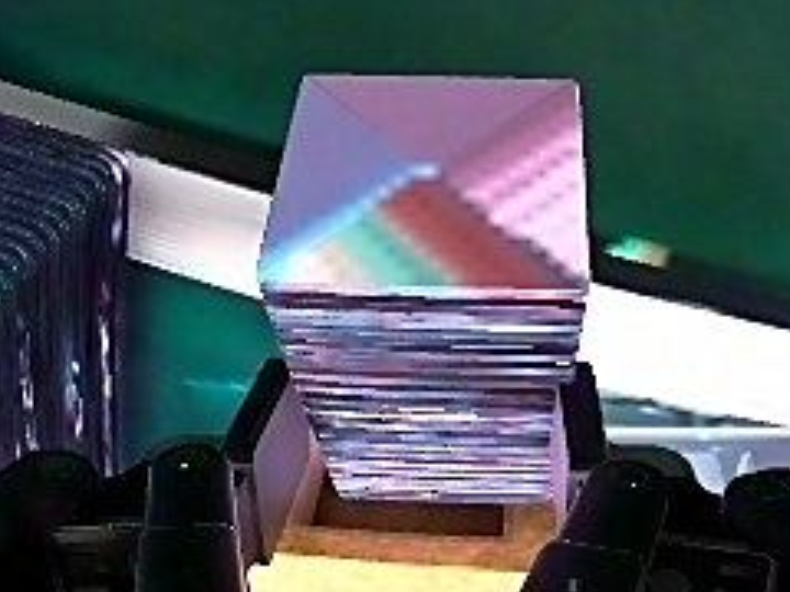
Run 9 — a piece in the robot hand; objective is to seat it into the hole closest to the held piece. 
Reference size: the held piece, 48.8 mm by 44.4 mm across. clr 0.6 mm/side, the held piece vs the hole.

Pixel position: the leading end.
x=448, y=416
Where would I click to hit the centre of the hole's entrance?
x=402, y=463
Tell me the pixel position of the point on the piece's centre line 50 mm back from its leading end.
x=439, y=303
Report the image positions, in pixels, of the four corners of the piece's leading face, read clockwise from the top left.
x=356, y=333, x=549, y=339, x=551, y=504, x=337, y=496
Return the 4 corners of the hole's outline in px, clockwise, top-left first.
x=319, y=397, x=507, y=407, x=503, y=538, x=283, y=523
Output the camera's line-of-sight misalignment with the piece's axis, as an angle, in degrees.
26°
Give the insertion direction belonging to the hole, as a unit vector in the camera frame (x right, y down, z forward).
[-0.03, 0.91, 0.41]
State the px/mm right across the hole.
4.1
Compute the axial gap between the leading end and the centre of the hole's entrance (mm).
12.2 mm
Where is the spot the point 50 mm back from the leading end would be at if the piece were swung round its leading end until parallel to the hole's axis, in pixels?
x=445, y=235
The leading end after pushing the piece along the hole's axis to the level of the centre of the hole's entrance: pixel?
x=448, y=452
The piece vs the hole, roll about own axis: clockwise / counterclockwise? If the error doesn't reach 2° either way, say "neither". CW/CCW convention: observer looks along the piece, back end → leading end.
neither
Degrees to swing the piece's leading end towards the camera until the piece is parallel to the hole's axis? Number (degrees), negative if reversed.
23
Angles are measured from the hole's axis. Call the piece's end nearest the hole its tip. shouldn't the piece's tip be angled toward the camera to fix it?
yes
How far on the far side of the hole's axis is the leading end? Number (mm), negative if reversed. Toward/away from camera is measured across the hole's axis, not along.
3.4
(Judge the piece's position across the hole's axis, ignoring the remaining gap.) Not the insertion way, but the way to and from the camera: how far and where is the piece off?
3.4 mm too far from the camera
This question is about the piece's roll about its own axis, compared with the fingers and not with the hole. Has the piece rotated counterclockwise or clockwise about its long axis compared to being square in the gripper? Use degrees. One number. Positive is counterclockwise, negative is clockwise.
0
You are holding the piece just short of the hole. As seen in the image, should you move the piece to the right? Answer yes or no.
No
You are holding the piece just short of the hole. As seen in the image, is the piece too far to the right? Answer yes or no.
Yes
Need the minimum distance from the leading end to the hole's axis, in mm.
11.9 mm
